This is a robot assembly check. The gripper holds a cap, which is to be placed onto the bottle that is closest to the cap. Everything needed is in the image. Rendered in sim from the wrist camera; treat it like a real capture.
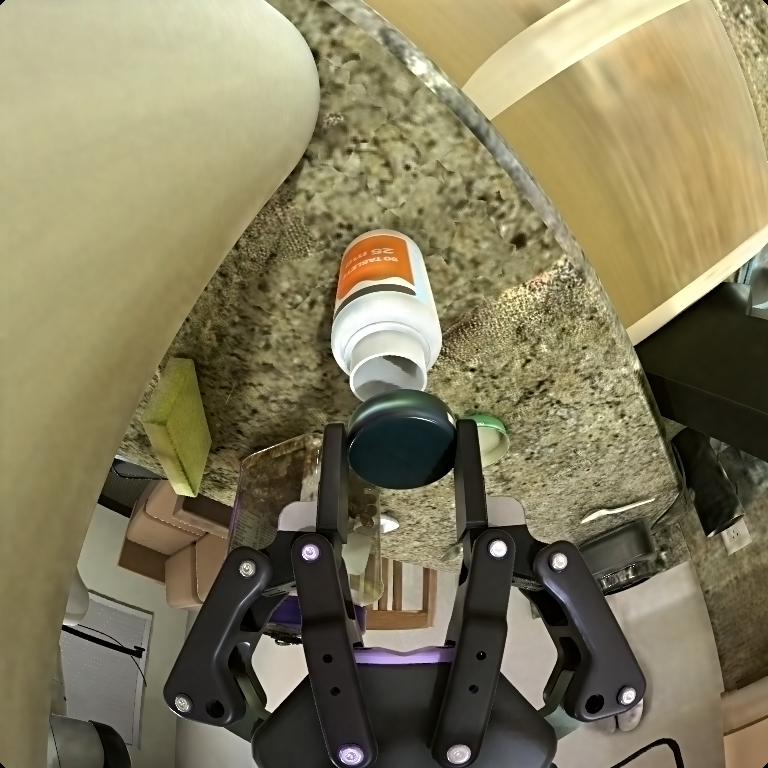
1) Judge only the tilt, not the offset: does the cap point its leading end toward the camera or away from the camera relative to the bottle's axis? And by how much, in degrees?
away, 8°

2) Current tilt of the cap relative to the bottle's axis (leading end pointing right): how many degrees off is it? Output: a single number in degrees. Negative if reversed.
0

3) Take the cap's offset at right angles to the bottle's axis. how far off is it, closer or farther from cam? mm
farther, 3.3 mm

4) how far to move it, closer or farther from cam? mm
closer, 3.3 mm

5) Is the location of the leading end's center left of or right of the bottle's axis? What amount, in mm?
right, 4.0 mm

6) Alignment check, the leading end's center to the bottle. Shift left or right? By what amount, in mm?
left, 4.0 mm

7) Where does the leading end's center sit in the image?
[402, 430]

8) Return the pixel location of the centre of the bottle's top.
[388, 382]

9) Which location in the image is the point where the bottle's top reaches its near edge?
[386, 352]

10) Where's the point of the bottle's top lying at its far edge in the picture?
[390, 407]

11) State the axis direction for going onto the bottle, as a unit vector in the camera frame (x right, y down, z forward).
[-0.03, -0.71, 0.70]

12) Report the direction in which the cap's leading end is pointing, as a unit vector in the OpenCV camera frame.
[-0.01, -0.61, 0.79]

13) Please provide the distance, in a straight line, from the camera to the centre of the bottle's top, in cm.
15.1 cm

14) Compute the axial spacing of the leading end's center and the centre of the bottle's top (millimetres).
22.4 mm

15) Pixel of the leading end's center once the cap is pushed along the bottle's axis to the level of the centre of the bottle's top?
[398, 387]
